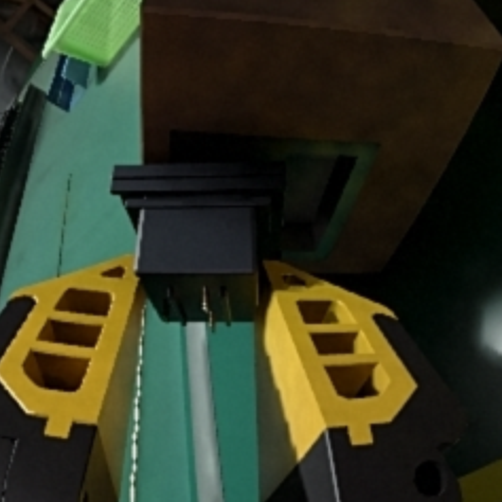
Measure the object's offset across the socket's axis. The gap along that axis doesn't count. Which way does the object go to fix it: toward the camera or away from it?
Away from the camera, 5 mm.

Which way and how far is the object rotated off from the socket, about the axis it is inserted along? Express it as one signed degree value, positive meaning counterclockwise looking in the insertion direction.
+10°

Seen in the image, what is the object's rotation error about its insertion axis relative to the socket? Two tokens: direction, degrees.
anticlockwise 10

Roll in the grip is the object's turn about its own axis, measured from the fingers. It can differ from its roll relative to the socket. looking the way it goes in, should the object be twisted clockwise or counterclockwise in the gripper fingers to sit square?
clockwise

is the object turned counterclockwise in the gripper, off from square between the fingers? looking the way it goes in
yes

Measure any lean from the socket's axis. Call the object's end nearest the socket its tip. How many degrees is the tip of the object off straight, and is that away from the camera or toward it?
7°, toward the camera

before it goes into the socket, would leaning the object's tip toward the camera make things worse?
yes

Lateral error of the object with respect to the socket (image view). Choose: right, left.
Left

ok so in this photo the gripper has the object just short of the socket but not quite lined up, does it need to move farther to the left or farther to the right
farther to the right

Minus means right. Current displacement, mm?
16 mm
